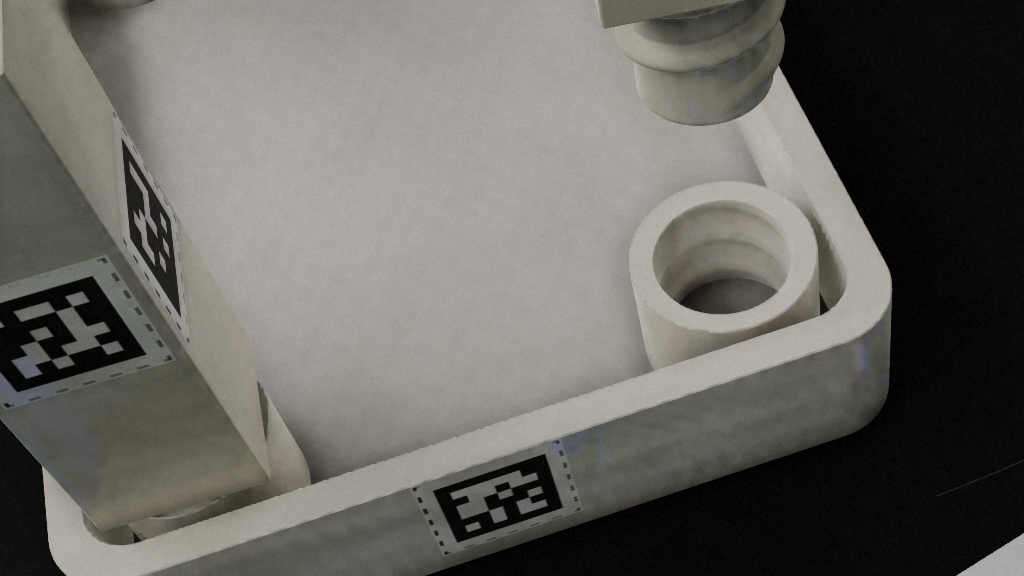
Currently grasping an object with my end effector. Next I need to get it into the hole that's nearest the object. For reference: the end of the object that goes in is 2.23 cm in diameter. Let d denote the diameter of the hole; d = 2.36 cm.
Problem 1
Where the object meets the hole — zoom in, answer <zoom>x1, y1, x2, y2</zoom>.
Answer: <zoom>390, 0, 880, 490</zoom>
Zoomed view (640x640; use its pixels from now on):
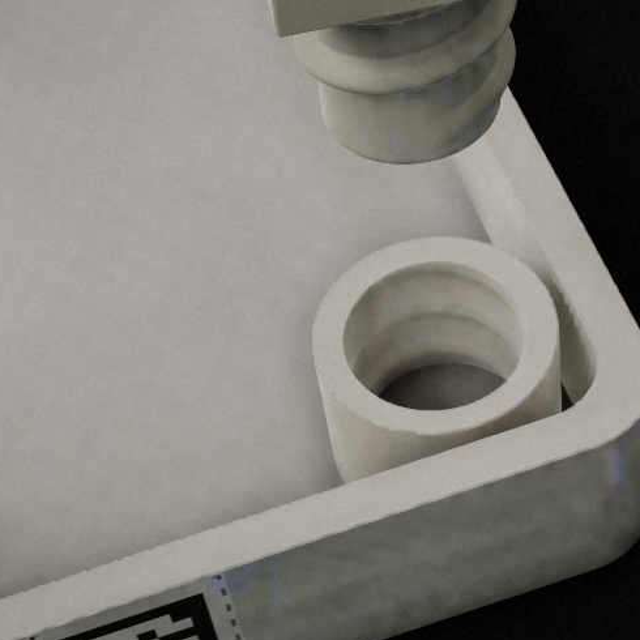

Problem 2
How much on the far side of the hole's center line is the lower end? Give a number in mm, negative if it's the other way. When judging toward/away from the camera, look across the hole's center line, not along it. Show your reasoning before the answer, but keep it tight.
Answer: Lower end at (411, 108), hole at (433, 334)
Gap along the axis ≈ 47.0 mm
Pushed straight in, it lands at (439, 350)
Its miss has a component of 16.8 px closer to the camera
Scale that way ≈ 6.07 px/mm
Offset = 16.8 / 6.07 = 2.8 mm
Final answer: -2.8

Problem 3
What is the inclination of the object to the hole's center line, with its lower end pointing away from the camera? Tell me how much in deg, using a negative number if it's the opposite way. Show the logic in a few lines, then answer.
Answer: Lower end at (411, 108)
10 mm back along its center line: (405, 39)
If it were straight, that would be at (404, 46)
The difference has a component of 6.3 px farther from the camera
At about 6.55 px/mm, that's 6.3 / 6.55 = 1.0 mm
Its top leans asin(1.0 / 10) = 6° that way, so its lower end points closer to the camera
Final answer: -6

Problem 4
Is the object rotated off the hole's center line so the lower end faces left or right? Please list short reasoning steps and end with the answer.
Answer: Lower end at (411, 108)
10 mm back along its center line: (405, 39)
If it were straight, that would be at (404, 46)
The difference has a component of 2.5 px right
At about 9.23 px/mm, that's 2.5 / 9.23 = 0.3 mm
Its top leans asin(0.3 / 10) = 2° that way, so its lower end points left
Final answer: Left

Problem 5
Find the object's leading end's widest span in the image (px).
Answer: 179

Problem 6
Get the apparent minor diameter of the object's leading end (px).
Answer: 118

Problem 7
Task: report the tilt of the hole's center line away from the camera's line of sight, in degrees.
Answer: 36

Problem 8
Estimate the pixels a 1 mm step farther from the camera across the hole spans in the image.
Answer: 6.0

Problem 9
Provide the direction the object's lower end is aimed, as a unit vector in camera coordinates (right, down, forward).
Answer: [0.16, 0.65, 0.74]
